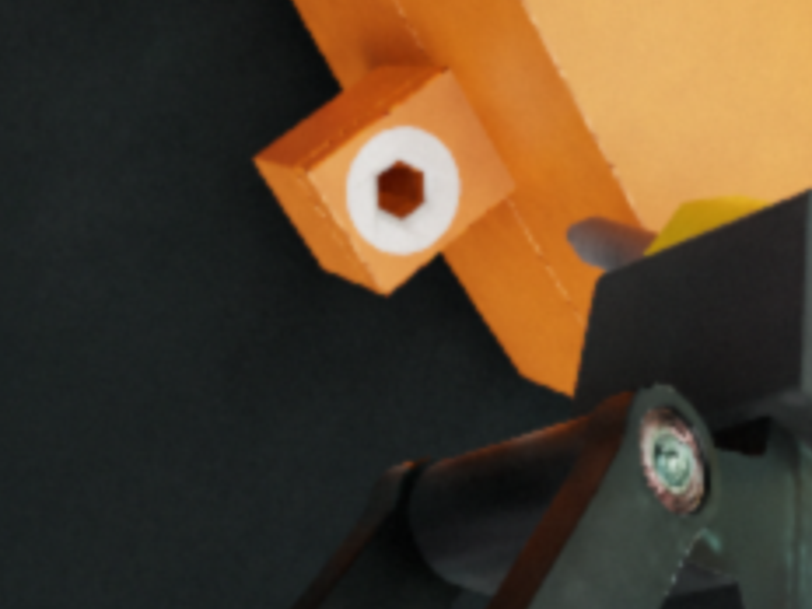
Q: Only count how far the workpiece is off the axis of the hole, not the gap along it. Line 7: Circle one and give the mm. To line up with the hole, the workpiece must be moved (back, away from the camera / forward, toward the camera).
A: Forward, toward the camera, 7 mm
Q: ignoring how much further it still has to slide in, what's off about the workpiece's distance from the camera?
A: it's too far
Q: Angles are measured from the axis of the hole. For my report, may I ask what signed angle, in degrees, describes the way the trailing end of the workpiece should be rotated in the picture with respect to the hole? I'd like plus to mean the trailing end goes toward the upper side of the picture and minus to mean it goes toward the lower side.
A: +3°
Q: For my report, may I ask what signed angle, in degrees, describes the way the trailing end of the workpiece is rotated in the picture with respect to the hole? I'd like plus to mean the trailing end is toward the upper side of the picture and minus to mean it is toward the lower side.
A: -3°
